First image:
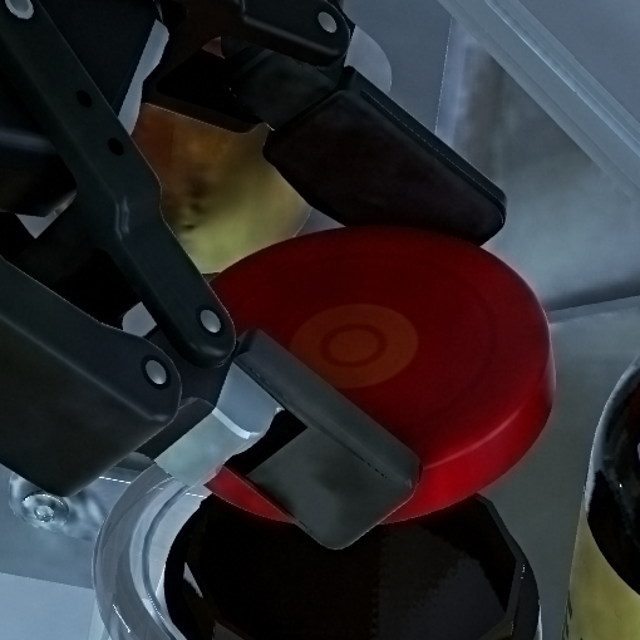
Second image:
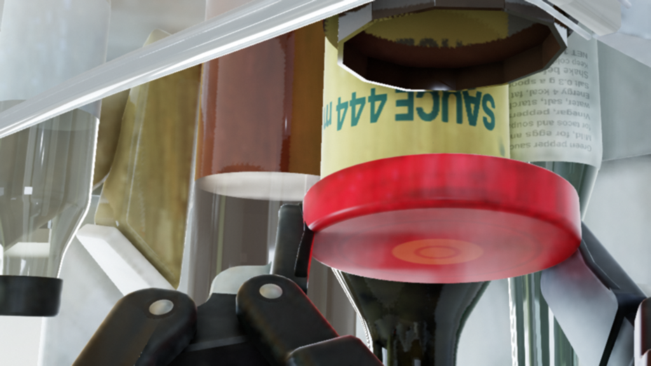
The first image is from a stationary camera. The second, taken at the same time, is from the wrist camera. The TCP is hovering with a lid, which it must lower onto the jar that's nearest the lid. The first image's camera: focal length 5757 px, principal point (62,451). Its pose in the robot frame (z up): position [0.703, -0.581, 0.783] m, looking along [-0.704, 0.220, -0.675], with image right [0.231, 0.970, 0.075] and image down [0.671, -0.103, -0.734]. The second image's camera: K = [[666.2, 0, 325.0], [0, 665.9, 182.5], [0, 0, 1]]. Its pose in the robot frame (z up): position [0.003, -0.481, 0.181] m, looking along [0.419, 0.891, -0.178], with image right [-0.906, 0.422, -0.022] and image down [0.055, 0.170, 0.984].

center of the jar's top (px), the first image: (355,559)
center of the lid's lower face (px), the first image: (360,396)
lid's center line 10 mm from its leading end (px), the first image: (353,350)
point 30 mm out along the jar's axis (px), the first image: (375,428)
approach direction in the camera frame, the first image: [-0.08, 0.73, 0.68]
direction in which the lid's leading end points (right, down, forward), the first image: [0.13, 0.74, 0.66]
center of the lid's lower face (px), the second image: (436,208)
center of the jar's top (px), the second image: (447,57)
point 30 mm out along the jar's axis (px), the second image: (448,172)
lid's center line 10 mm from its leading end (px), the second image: (437,248)
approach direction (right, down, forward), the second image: [0.02, -0.98, 0.18]
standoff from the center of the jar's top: 3.93 cm
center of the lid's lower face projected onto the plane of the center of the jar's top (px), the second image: (435,52)
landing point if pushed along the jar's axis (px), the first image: (334,570)
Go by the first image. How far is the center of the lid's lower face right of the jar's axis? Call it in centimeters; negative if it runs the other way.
-0.33
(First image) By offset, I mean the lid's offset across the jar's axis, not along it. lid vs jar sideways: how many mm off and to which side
3.3 mm, left
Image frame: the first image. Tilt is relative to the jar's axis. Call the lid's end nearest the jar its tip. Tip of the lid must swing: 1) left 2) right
1
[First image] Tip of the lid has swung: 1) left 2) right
2
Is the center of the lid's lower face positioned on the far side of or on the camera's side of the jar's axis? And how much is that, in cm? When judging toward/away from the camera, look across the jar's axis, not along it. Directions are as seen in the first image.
camera's side, 0.33 cm
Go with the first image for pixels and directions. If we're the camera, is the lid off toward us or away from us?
toward us
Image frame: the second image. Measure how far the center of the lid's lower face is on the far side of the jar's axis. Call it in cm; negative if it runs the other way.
-0.36
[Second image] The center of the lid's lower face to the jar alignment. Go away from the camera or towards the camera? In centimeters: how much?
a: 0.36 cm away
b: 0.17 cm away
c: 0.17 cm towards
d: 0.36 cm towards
a
